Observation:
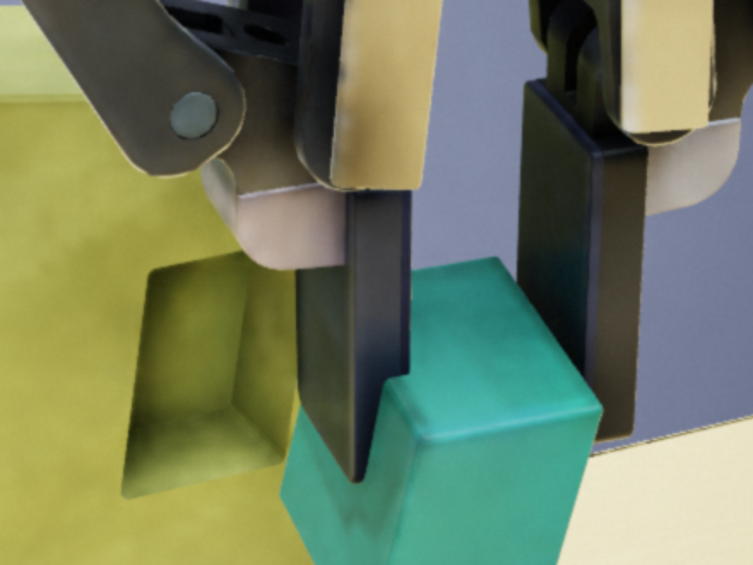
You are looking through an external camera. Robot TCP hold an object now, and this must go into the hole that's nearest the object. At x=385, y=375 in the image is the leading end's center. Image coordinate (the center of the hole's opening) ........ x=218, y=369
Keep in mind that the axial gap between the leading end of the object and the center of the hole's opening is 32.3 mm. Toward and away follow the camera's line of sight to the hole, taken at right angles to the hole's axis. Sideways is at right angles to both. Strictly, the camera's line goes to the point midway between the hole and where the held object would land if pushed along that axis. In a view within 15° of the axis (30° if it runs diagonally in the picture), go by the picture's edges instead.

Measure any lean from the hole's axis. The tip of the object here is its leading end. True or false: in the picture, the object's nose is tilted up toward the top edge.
True

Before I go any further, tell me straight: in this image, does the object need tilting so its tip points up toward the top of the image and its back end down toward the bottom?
No

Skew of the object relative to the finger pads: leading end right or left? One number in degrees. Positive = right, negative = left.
-1

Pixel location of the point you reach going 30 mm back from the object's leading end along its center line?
x=476, y=521

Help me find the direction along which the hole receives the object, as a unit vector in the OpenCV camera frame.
[-0.36, -0.40, 0.85]

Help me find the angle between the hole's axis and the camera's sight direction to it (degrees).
34°

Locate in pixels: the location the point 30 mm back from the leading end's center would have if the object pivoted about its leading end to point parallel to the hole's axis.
x=500, y=481

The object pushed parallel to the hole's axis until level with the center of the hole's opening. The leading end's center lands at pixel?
x=277, y=276
